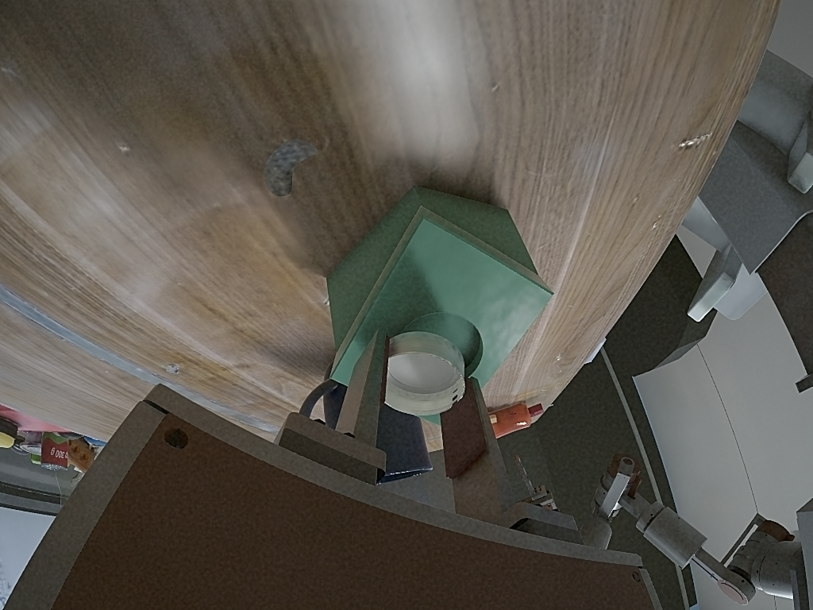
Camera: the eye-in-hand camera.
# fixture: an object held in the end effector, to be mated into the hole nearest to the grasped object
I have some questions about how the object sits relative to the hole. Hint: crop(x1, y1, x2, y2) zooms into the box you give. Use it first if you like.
crop(310, 250, 510, 450)
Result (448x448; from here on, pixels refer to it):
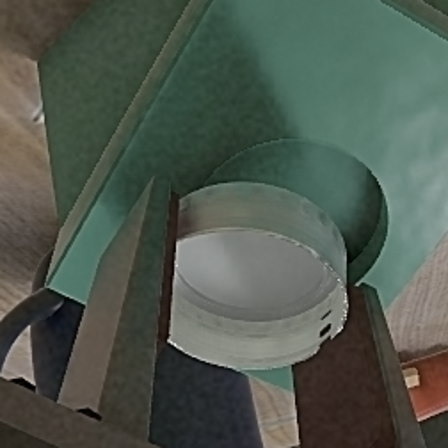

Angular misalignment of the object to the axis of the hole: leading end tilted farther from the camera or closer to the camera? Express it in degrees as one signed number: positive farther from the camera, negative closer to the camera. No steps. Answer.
-11

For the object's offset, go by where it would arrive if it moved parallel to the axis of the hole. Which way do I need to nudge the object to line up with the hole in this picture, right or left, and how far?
Right, 9 mm

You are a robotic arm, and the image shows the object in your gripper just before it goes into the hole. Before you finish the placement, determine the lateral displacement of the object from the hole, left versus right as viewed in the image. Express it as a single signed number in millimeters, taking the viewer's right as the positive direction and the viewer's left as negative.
-9 mm

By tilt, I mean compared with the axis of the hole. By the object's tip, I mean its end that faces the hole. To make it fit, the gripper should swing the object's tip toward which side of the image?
Left

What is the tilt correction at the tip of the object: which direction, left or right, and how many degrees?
Left, 8°
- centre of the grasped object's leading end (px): [249, 254]
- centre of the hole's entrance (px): [290, 228]
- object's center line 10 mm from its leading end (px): [244, 291]
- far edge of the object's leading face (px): [260, 318]
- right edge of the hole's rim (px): [388, 217]
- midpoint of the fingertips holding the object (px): [240, 278]
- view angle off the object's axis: 45°
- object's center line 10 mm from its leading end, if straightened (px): [251, 283]
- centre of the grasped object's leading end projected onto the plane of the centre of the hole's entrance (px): [247, 231]
